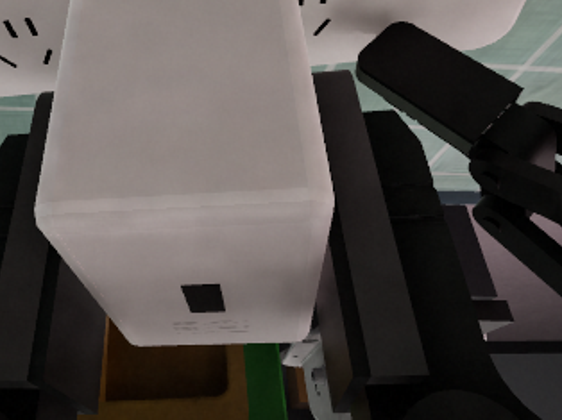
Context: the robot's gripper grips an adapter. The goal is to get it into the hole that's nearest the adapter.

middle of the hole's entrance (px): [154, 273]
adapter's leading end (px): [211, 204]
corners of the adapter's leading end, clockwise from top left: [141, 103], [276, 93], [309, 344], [128, 348]
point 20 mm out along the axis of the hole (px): [135, 240]
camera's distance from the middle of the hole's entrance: 13.1 cm
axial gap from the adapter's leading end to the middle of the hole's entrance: 28.0 mm
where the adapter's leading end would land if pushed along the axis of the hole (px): [223, 257]
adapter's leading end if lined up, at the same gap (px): [126, 224]

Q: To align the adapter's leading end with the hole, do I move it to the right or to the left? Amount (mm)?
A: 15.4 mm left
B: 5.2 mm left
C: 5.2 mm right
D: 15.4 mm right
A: A

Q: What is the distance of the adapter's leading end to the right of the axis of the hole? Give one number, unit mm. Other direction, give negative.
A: 15.4

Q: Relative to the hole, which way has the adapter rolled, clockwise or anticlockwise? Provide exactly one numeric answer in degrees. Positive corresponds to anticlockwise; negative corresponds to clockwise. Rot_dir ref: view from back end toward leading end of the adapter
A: -1.4

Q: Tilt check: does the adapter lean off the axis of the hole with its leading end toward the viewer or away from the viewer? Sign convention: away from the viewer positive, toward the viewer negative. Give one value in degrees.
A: -1.0

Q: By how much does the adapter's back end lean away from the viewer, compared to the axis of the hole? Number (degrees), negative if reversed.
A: 1.0

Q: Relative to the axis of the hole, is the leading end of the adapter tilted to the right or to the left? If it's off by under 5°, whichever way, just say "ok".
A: ok
